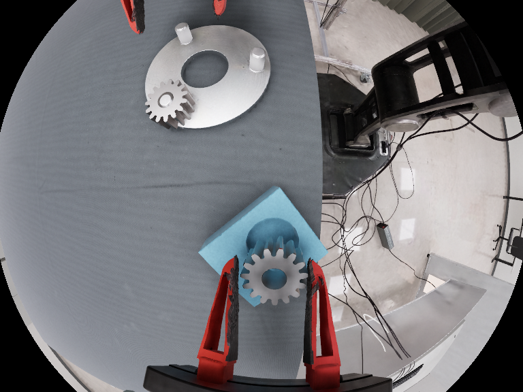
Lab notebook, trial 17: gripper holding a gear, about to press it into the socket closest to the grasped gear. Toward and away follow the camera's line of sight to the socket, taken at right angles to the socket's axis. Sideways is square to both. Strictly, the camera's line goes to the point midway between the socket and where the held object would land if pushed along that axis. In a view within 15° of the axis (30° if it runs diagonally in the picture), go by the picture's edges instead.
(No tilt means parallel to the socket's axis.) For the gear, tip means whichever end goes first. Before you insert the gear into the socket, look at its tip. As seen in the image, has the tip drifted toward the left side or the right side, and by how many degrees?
The right side, 9.5 degrees
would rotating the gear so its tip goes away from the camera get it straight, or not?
no
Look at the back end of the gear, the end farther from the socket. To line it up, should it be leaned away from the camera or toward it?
Away
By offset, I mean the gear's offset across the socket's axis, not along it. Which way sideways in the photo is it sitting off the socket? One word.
left
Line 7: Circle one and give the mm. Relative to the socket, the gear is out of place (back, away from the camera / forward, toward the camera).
Back, away from the camera, 8 mm
